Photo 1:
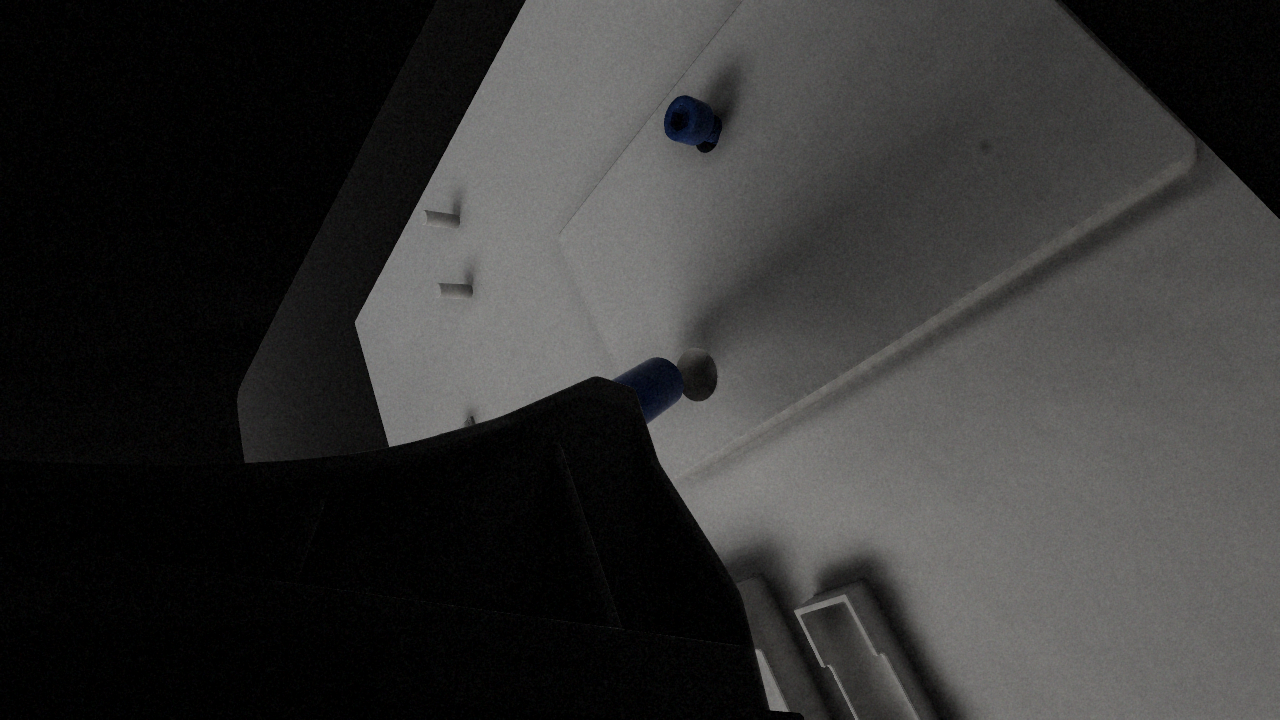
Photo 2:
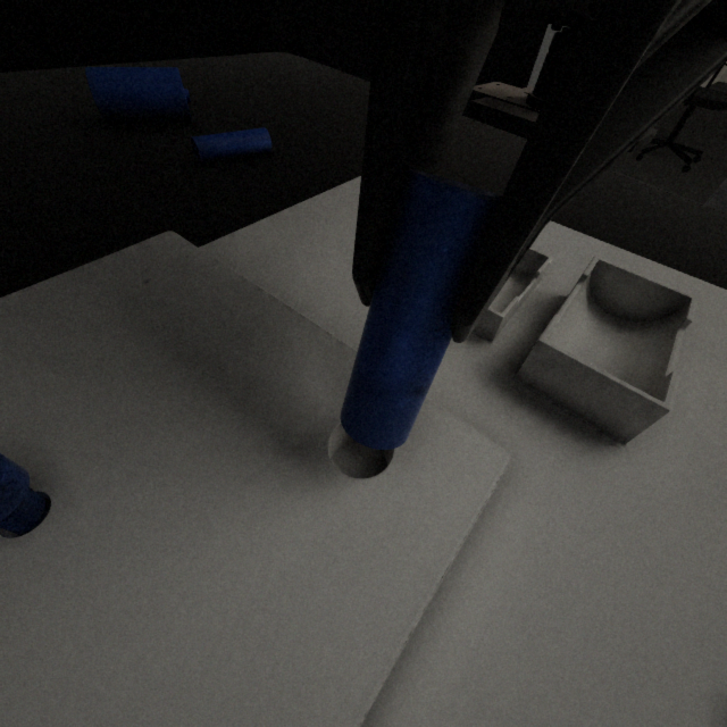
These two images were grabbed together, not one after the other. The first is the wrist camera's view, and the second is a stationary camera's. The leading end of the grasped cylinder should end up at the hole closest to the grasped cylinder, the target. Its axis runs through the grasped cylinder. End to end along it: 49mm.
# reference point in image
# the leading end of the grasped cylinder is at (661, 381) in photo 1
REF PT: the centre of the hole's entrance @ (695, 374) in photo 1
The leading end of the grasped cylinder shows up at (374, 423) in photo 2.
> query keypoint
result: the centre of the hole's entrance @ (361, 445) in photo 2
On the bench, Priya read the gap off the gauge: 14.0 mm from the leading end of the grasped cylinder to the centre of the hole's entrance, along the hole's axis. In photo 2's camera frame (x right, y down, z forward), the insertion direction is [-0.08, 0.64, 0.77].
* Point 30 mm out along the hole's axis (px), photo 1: (627, 381)
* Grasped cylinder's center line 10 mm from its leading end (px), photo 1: (644, 392)
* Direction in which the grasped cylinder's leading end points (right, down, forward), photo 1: [0.51, -0.28, 0.81]
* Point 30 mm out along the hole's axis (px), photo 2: (372, 372)
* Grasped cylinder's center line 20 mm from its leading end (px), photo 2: (400, 348)
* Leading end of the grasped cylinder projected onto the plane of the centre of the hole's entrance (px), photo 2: (368, 452)
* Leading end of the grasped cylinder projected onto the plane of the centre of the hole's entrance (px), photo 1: (690, 378)

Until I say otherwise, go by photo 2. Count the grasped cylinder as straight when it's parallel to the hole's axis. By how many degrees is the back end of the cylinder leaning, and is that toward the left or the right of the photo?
6°, toward the right.

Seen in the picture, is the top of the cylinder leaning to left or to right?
right

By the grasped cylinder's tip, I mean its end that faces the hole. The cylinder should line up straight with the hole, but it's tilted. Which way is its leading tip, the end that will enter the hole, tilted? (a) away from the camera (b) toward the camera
b

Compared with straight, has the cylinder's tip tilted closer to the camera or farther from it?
Closer to the camera.

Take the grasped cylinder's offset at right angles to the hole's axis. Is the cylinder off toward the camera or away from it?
toward

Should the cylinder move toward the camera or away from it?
away

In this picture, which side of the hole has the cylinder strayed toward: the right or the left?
It has strayed toward the right.

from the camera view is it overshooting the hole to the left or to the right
to the right

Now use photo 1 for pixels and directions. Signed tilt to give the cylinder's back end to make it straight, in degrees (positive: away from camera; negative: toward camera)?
+11°

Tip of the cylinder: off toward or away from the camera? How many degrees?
Away, 11°

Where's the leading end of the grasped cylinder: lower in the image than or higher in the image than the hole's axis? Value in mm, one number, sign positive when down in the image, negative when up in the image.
1.0
